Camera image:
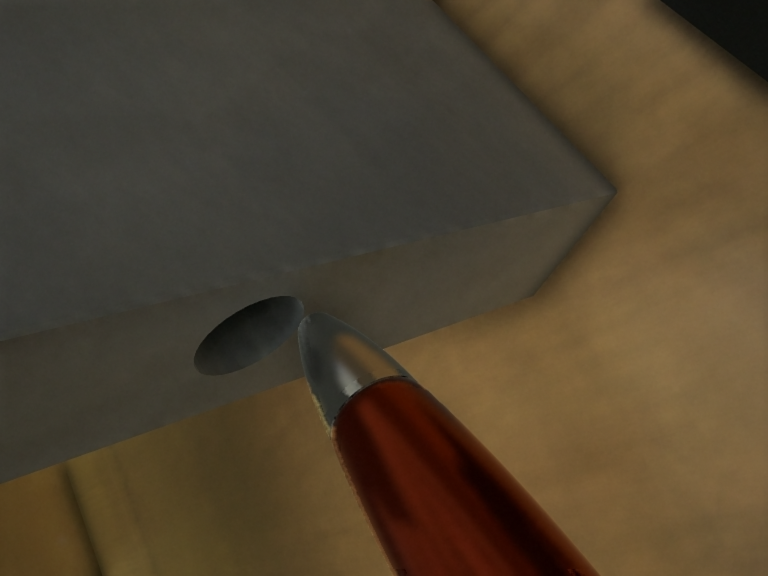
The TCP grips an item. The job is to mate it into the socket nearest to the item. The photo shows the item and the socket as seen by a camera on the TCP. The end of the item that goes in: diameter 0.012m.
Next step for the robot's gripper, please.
Tilt the item's back end 21° away from the camera, pivoting on its leading end. Shift the item 6 mm left. Then slide it straight in.
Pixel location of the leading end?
(313, 324)
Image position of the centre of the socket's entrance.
(250, 336)
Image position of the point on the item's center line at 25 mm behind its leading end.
(434, 495)
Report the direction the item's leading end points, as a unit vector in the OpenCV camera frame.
[-0.47, -0.54, 0.70]
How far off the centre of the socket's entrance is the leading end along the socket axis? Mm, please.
3 mm
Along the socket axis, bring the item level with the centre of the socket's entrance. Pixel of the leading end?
(298, 303)
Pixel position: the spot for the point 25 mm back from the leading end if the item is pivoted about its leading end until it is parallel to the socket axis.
(450, 526)
